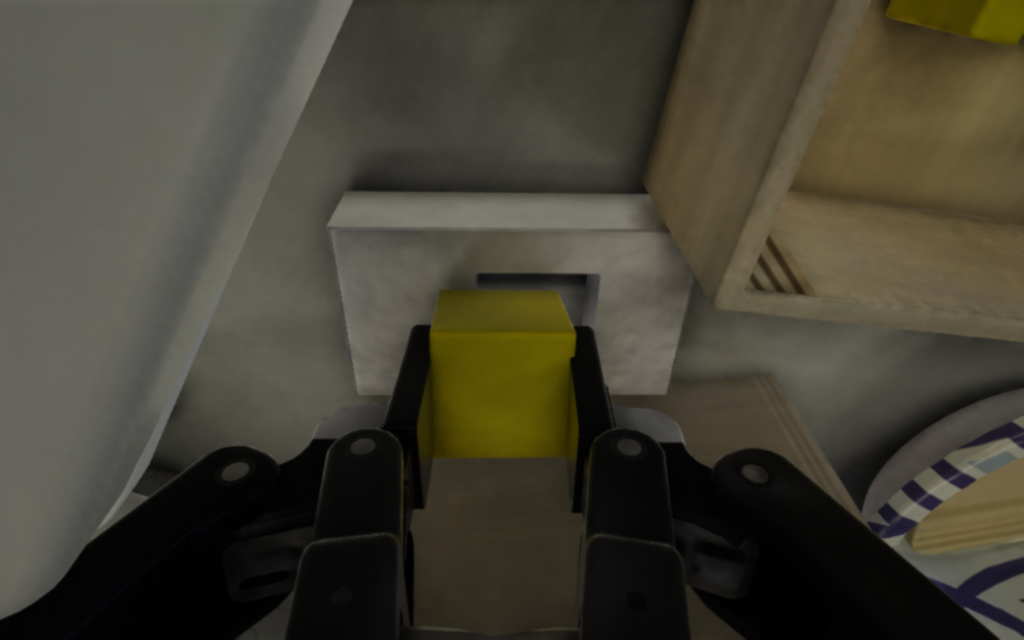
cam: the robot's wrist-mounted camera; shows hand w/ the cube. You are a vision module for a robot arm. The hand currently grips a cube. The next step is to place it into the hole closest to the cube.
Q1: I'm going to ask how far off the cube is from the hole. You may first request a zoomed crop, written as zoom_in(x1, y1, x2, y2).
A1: zoom_in(360, 130, 750, 520)
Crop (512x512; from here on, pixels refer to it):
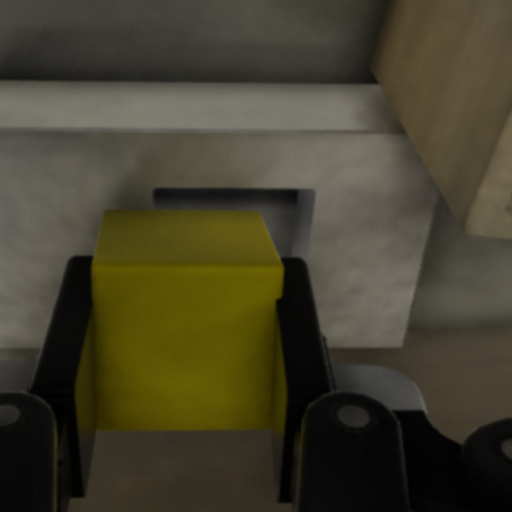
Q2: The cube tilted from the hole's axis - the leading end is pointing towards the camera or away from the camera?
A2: Away
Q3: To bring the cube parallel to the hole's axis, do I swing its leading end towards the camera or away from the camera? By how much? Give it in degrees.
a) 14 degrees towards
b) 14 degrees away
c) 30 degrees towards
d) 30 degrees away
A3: a
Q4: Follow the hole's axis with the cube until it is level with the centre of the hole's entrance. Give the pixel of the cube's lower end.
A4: (180, 264)
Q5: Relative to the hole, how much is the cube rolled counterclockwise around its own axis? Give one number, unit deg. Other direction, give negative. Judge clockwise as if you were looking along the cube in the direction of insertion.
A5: -1
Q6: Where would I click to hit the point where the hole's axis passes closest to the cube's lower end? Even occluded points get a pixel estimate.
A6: (232, 273)
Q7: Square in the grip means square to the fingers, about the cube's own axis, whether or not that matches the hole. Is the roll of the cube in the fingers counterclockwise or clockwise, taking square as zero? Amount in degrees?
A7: 1 degree clockwise
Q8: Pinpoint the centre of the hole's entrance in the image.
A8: (230, 256)
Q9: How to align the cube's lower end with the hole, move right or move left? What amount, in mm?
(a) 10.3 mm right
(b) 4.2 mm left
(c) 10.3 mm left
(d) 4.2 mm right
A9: a
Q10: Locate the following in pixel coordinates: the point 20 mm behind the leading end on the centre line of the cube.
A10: (184, 325)
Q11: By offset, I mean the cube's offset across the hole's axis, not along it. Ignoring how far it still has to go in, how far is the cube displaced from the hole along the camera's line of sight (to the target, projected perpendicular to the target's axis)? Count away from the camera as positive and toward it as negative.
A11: +1.2 mm
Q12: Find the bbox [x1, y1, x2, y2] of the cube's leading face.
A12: [103, 207, 260, 350]
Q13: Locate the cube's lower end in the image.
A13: (180, 281)
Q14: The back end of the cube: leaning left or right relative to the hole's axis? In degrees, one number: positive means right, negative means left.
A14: +2
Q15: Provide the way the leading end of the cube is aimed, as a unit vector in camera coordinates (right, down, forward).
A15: [-0.06, -0.34, 0.94]
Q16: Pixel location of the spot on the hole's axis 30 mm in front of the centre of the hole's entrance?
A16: (241, 355)
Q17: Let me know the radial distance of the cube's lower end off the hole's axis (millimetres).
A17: 10.4
